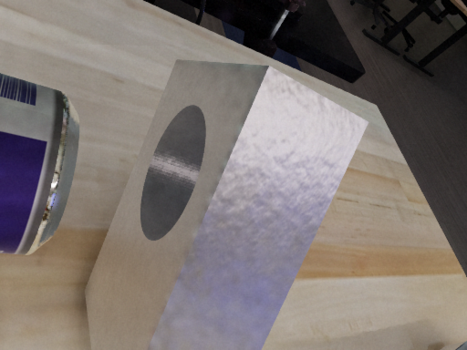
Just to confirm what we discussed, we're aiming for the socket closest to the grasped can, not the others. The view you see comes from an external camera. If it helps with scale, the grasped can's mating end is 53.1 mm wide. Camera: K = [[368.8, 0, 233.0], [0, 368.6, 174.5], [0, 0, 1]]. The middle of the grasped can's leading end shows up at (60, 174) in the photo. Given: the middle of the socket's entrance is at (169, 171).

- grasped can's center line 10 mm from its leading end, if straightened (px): (26, 165)
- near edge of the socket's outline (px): (198, 176)
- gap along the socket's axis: 36.1 mm
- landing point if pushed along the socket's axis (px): (160, 202)
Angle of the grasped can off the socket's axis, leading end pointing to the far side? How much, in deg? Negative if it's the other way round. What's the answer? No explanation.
4.4
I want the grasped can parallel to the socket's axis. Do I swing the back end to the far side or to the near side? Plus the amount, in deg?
far side, 4.4°
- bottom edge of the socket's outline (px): (147, 238)
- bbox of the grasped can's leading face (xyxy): [42, 107, 81, 244]
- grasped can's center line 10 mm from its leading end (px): (26, 168)
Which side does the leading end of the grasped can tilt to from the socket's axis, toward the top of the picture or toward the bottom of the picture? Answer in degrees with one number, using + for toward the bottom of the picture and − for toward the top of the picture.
-5.6
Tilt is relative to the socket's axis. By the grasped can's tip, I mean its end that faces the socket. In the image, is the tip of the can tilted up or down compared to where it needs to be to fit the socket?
up
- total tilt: 7.2°
